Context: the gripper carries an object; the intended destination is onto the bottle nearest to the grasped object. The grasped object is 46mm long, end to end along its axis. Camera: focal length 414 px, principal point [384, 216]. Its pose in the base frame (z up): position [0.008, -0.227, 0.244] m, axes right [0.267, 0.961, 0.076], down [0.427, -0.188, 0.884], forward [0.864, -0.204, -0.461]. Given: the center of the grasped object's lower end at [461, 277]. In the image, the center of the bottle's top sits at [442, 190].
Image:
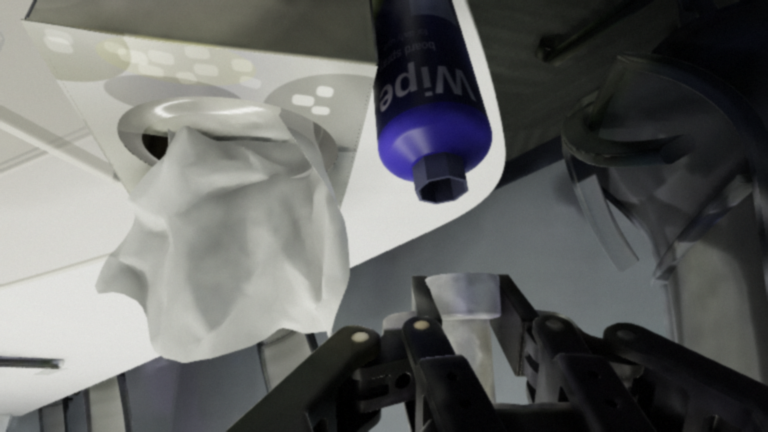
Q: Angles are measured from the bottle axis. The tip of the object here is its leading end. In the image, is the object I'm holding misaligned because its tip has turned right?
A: Yes

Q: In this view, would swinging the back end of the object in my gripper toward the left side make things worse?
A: Yes

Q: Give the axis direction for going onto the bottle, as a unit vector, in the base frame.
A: [0.00, 0.00, -1.00]

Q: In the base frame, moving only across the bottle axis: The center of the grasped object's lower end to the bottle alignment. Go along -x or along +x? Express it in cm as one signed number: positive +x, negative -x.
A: -0.59
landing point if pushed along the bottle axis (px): [447, 196]
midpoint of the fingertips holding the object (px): [458, 296]
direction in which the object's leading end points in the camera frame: [-0.02, -0.96, 0.28]
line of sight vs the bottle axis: 60°

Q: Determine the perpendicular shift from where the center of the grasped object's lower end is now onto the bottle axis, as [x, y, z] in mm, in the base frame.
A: [-5.9, -1.6, 0.0]

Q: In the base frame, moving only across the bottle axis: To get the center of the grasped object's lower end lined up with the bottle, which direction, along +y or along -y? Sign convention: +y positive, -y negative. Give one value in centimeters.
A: -0.16
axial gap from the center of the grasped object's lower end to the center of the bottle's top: 3.69 cm

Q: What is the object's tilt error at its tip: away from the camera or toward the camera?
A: The tip is off by 10° toward the camera.

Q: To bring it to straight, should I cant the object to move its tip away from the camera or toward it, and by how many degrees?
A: Tip away from the camera, 10°

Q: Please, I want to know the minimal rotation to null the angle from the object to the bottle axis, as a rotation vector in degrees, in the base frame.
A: [-6, -10, 0]

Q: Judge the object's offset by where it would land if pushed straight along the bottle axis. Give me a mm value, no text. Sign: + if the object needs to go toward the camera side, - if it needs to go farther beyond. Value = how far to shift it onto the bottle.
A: 5.8

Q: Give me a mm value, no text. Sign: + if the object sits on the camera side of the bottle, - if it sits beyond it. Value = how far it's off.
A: -5.8
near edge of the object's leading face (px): [460, 272]
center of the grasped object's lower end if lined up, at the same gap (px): [455, 273]
